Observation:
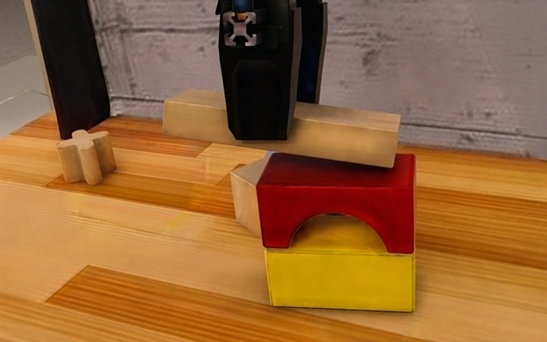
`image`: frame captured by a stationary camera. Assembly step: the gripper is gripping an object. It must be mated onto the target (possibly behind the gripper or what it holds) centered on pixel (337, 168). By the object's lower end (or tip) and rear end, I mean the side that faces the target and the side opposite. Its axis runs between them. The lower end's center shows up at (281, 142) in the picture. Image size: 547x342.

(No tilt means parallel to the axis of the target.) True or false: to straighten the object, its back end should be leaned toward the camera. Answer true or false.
true

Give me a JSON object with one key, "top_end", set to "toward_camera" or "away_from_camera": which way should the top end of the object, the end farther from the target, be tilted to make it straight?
{"top_end": "toward_camera"}

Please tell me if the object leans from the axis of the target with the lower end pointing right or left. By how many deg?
10.0° left

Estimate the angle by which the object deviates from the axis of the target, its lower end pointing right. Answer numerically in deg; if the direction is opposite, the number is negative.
-10.0

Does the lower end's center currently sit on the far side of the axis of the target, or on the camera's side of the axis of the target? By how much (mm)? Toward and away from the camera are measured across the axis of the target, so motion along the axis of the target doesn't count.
3.6 mm to the far side

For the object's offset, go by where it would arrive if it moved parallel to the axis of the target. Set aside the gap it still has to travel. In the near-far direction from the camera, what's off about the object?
It's too far from the camera.
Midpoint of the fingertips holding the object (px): (275, 128)
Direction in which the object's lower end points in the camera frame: [-0.08, 0.95, 0.30]
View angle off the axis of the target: 63.2°
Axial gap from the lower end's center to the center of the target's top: 11.5 mm
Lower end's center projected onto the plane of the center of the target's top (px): (284, 168)
